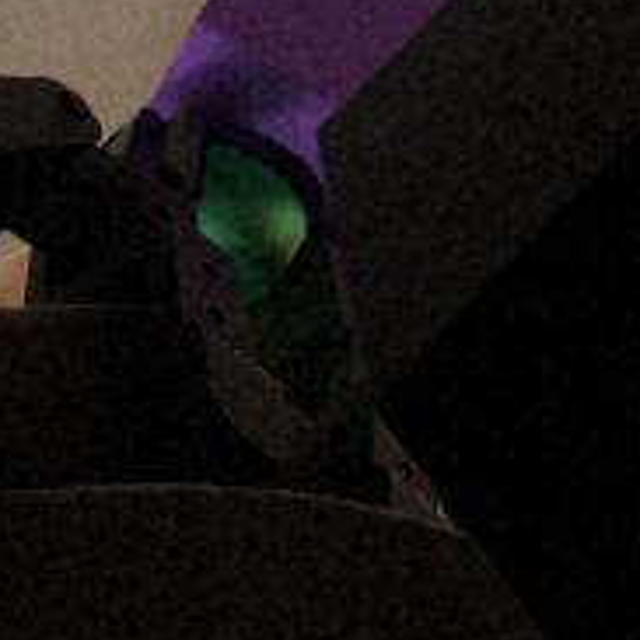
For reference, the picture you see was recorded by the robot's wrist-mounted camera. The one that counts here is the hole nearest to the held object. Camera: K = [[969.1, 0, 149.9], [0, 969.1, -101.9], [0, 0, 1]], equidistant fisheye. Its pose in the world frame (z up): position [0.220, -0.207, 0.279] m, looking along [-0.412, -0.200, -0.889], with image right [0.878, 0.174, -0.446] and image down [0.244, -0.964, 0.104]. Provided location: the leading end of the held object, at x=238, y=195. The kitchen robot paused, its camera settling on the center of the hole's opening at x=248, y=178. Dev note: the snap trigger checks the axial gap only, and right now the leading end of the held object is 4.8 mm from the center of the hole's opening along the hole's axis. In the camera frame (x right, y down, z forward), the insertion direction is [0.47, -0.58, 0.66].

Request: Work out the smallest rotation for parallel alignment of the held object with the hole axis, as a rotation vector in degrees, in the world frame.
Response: [1, 3, 2]
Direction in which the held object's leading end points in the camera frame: [0.52, -0.55, 0.65]

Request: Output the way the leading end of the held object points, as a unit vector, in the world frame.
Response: [0.06, 0.50, -0.87]
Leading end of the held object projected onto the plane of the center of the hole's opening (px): x=248, y=177
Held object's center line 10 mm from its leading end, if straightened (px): x=216, y=233
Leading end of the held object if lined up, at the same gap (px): x=238, y=195
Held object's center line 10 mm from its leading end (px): x=213, y=231

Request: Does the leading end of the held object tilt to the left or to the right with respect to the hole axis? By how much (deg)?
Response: Right, 3.5°

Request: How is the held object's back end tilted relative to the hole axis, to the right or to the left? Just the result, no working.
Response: Left
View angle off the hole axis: 59.3°
